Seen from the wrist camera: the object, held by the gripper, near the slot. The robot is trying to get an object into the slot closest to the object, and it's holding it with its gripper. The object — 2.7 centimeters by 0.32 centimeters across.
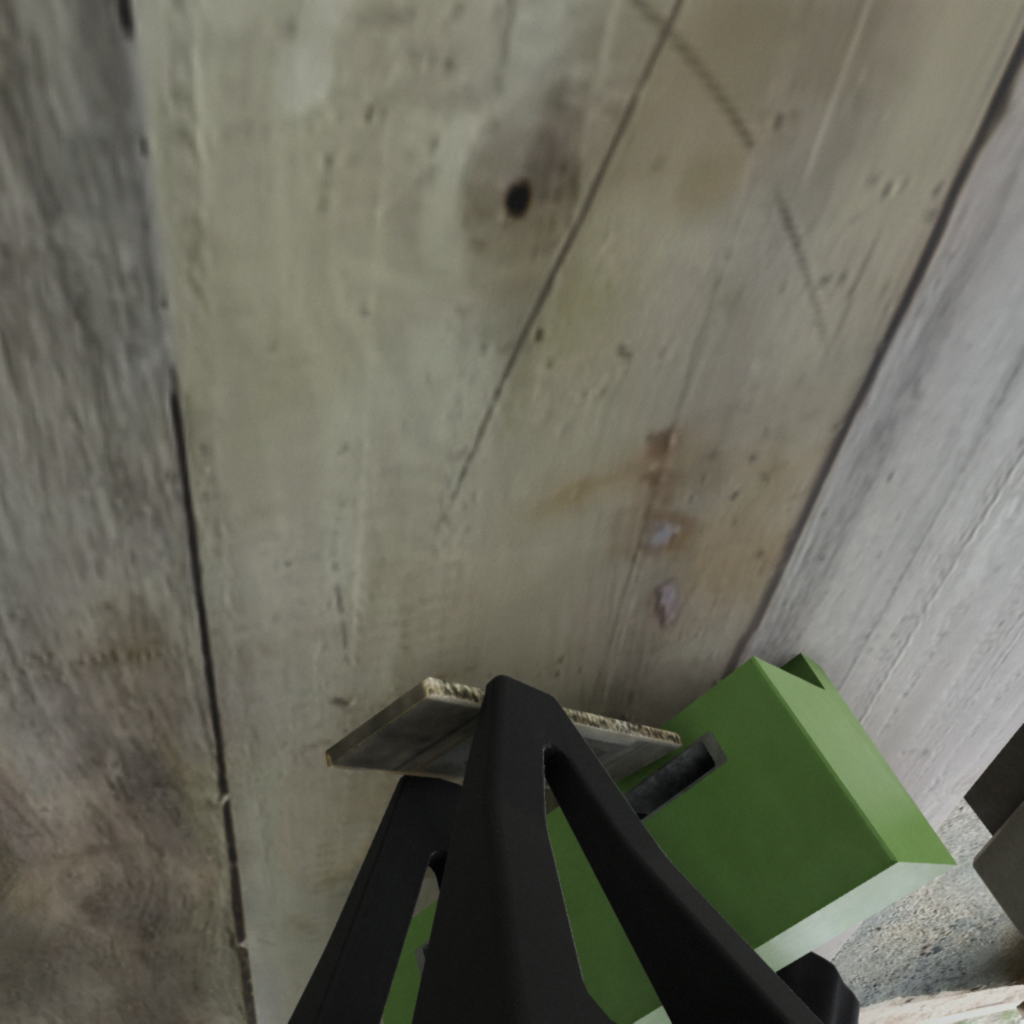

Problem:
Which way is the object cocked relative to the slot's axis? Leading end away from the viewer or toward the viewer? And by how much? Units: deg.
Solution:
1 deg away
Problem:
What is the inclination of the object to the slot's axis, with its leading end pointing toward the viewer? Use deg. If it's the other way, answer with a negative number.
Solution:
-1
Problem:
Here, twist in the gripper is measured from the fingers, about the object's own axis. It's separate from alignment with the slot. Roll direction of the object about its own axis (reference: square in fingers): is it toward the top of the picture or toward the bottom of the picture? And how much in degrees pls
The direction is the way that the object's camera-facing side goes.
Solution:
4 deg down
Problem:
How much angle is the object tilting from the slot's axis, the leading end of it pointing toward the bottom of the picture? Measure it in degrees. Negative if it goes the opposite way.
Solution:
-1
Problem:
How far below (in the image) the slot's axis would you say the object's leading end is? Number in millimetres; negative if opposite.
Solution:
-4.5
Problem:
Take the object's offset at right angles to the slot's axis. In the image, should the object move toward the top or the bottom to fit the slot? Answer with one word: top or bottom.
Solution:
bottom
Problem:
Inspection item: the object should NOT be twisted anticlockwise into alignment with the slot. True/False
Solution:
False
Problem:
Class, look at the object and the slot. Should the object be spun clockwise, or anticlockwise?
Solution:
anticlockwise
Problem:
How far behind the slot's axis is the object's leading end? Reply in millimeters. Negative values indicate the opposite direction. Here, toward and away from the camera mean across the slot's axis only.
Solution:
4.7
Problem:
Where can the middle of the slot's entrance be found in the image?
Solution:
(660, 788)
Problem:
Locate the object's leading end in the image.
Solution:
(636, 763)
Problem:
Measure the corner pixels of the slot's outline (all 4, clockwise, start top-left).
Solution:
(608, 808), (701, 739), (716, 765), (620, 834)
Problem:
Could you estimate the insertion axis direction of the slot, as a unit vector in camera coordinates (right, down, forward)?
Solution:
[0.65, 0.34, 0.68]
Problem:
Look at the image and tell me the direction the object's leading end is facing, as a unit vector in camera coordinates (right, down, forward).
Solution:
[0.64, 0.32, 0.70]
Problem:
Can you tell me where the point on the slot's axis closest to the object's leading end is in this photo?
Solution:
(651, 786)
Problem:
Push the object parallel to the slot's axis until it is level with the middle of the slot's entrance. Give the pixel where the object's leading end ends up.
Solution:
(645, 765)
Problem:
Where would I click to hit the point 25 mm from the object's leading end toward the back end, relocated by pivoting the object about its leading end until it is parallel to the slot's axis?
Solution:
(575, 751)
